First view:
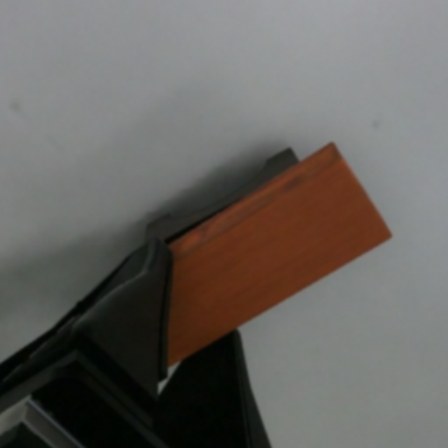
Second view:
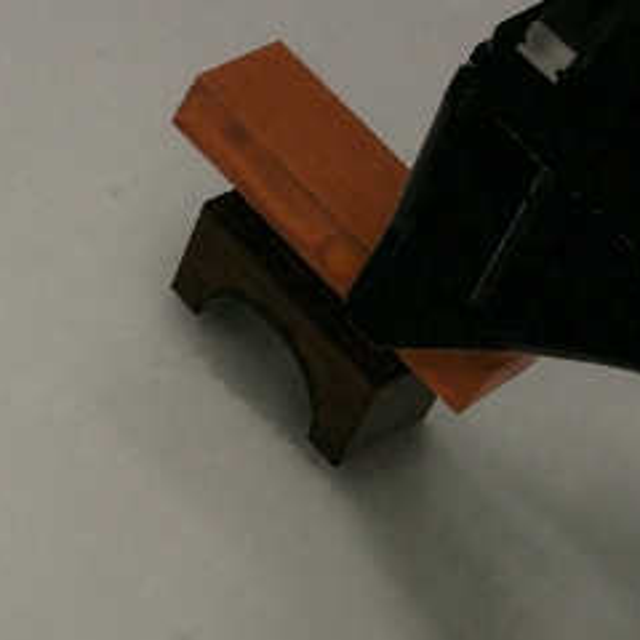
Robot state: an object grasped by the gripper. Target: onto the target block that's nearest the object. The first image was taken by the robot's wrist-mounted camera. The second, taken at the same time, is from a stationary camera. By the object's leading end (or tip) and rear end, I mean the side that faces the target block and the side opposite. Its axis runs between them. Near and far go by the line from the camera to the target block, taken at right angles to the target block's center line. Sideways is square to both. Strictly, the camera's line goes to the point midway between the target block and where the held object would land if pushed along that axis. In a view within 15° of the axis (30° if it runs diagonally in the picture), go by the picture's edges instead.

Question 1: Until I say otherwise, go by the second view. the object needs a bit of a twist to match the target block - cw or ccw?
cw
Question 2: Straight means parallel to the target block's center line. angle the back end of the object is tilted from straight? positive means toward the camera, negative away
-5°
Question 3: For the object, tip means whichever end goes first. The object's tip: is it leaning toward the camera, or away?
toward
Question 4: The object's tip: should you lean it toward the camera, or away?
away
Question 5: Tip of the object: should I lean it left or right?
Right.
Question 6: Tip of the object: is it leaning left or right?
Left.
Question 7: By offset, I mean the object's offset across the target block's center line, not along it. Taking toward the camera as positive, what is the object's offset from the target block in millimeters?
4.2 mm
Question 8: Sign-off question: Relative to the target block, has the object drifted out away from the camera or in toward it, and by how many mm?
In toward the camera, 4.2 mm
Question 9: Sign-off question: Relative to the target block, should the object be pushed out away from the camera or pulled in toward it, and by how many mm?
Out away from the camera, 4.2 mm
